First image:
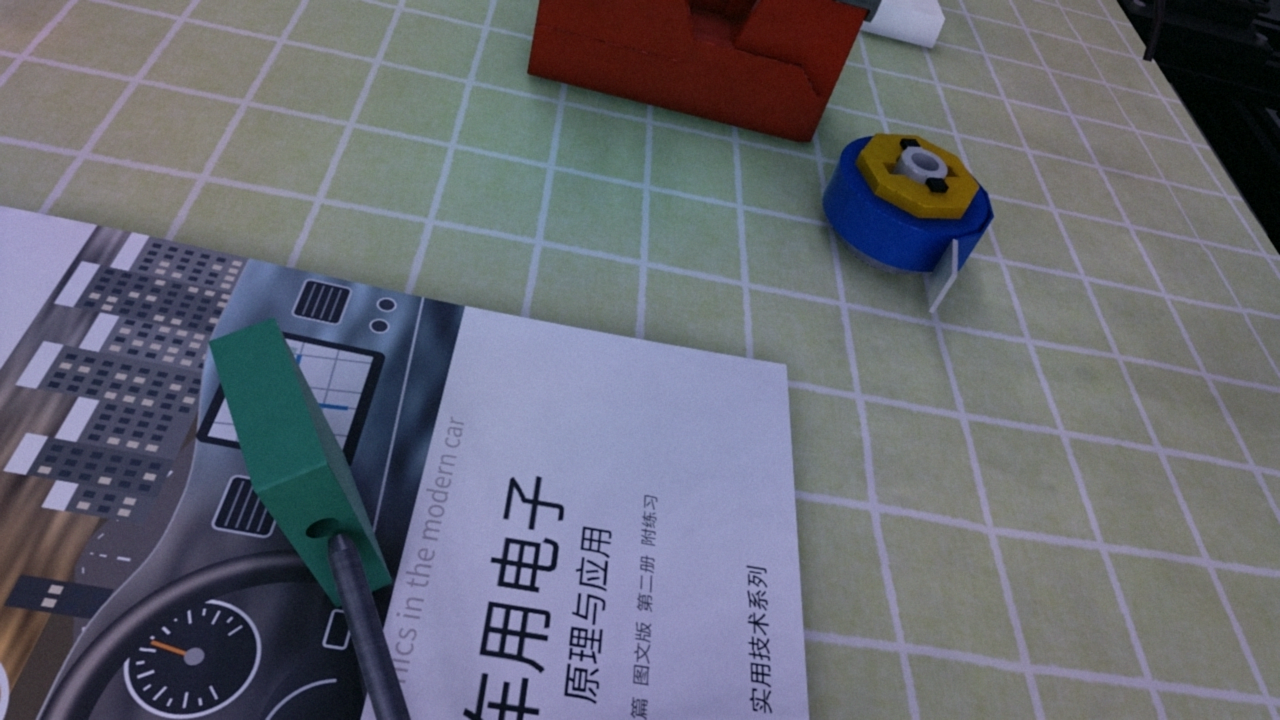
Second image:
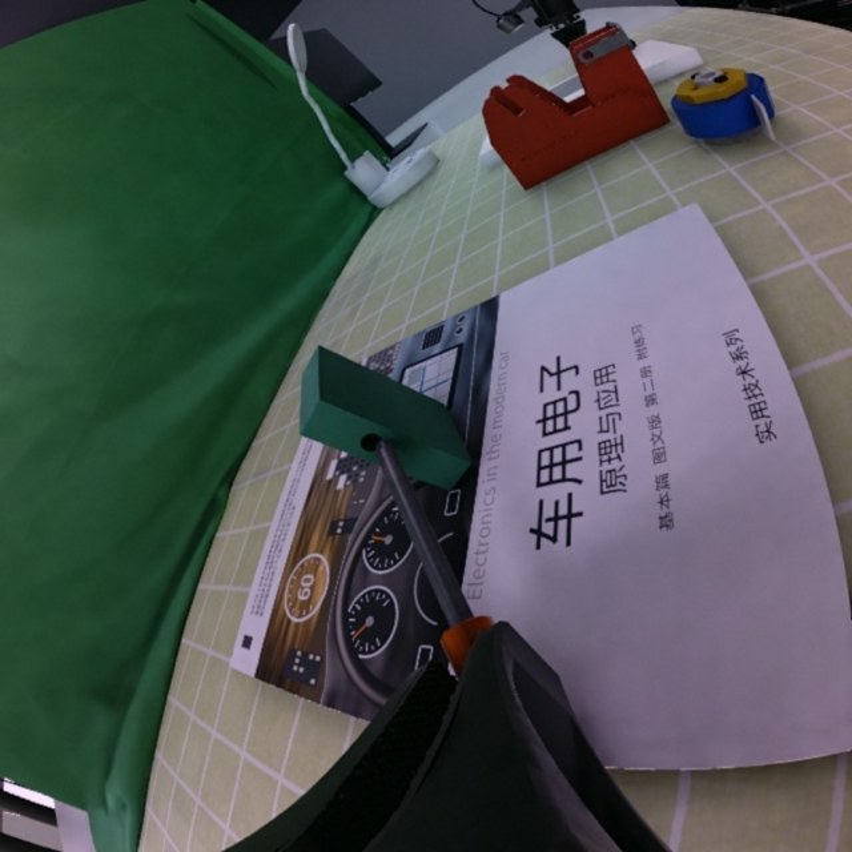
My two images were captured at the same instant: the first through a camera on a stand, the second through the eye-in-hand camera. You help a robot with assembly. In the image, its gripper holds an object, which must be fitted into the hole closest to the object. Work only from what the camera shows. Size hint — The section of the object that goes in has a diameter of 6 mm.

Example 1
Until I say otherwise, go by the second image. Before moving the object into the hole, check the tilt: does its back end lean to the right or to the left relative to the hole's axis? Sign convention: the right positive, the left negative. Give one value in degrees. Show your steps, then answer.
Leading end at [382, 444]
50 mm back along its center line: [448, 591]
If it were straight, that would be at [415, 581]
The difference has a component of 31.1 px to the right
At about 4.44 px/mm, that's 31.1 / 4.44 = 7.0 mm
Its back end leans asin(7.0 / 50) = 8° that way, so its leading end points to the left
Answer: 8
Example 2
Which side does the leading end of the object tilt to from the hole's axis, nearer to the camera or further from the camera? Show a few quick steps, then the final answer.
If it were straight, the object would be seen about 37° from end-on
It's seen about 49° from end-on
Its back end leans 49 - 37 = 12° further from the camera, so its leading end points nearer to the camera
Answer: nearer
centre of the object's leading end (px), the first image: [337, 537]
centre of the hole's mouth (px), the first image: [322, 528]
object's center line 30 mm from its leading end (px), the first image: [382, 681]
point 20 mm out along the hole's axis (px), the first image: [352, 613]
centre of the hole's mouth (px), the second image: [371, 442]
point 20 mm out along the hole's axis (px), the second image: [380, 486]
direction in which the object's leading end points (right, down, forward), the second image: [-0.37, -0.67, 0.65]
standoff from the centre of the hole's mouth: 2.1 mm
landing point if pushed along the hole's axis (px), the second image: [381, 440]
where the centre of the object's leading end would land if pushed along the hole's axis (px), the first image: [334, 529]
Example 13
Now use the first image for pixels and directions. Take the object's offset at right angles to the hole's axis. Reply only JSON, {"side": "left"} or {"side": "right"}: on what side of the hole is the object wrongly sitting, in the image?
{"side": "right"}
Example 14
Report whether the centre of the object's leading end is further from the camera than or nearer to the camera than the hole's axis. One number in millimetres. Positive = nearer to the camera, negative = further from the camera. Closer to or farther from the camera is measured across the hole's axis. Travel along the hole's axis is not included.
-2.1
